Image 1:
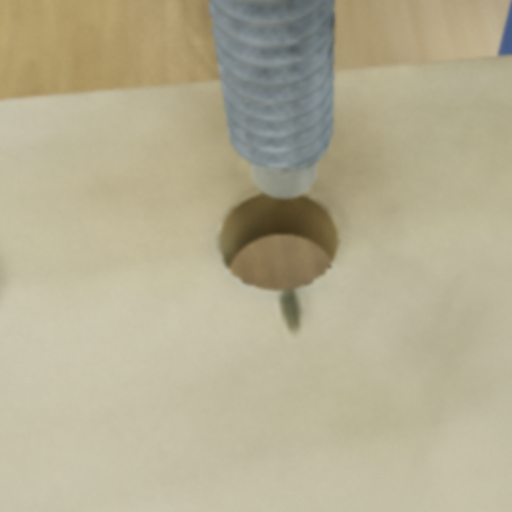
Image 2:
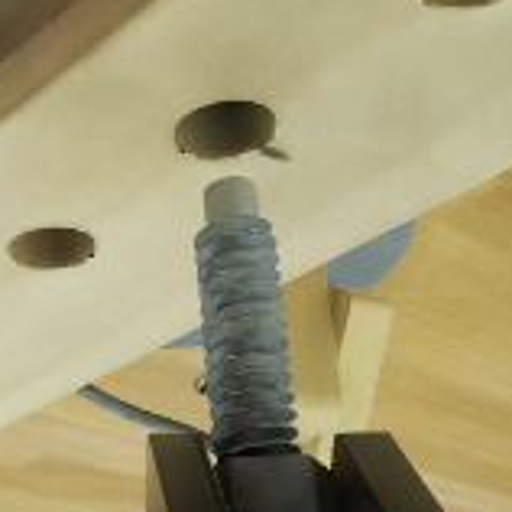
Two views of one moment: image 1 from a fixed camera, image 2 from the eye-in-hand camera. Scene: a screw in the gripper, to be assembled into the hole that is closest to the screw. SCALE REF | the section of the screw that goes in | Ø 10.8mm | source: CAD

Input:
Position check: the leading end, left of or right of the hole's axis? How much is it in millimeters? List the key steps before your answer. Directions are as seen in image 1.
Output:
Leading end at (284, 174), hole at (279, 238)
Gap along the axis ≈ 10.2 mm
Pushed straight in, it lands at (287, 224)
Its miss has a component of 9.2 px right
Scale that way ≈ 8.19 px/mm
Offset = 9.2 / 8.19 = 1.1 mm
=> 1.1 mm right

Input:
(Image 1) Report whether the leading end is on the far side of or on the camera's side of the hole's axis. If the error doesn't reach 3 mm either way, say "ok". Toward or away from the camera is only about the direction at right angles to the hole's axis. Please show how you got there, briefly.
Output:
Image 1: leading end at (284, 174), hole at (279, 238)
Image 2: leading end at (229, 188), hole at (225, 131)
Let g be the gap along the axis, d the offset away from image 1's camera, and s the offset to the right in image 1
s ≈ 1.1 mm
In image 1 it looks 7.1 mm out along the axis: 0.54 g + 0.84 d - 0.01 s = 7.1
In image 2 it looks 7.4 mm out along the axis: 0.85 g - 0.43 d - 0.32 s = 7.4
Solving: g = 10.1 mm, d = 2.0 mm
=> ok

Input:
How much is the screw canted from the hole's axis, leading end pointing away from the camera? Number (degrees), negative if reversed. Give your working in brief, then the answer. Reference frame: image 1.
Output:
Leading end at (284, 174)
20 mm back along its center line: (275, 47)
If it were straight, that would be at (277, 45)
The difference has a component of 1.8 px towards the camera
At about 7.91 px/mm, that's 1.8 / 7.91 = 0.2 mm
Its rear end leans asin(0.2 / 20) = 1° that way, so its leading end points away from the camera
=> 1
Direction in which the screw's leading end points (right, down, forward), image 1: [-0.10, 0.47, 0.88]
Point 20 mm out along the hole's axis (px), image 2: (238, 260)
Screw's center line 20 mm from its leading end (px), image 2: (243, 324)
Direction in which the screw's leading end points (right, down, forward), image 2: [-0.04, -0.95, 0.31]
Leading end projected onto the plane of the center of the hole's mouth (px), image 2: (222, 123)
